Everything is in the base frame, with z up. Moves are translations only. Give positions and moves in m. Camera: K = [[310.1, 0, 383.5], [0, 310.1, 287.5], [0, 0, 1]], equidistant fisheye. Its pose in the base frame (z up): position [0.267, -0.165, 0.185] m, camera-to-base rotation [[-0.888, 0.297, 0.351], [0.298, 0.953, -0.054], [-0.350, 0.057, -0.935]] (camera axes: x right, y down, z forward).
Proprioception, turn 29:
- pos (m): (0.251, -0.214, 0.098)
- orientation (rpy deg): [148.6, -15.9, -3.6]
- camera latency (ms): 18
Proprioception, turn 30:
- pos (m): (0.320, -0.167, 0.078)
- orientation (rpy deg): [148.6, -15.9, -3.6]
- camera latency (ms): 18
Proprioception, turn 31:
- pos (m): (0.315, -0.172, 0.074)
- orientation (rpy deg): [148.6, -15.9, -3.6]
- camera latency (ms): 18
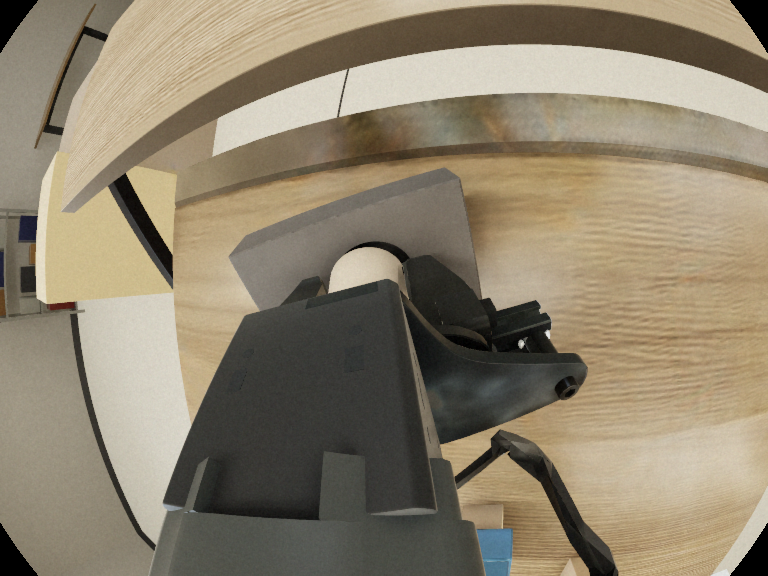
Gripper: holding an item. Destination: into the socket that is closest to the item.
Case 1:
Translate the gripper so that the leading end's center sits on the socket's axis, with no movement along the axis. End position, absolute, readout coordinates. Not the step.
(0.313, -0.171, 0.073)

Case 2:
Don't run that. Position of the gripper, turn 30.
(0.320, -0.167, 0.078)

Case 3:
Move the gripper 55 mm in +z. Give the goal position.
(0.315, -0.172, 0.129)
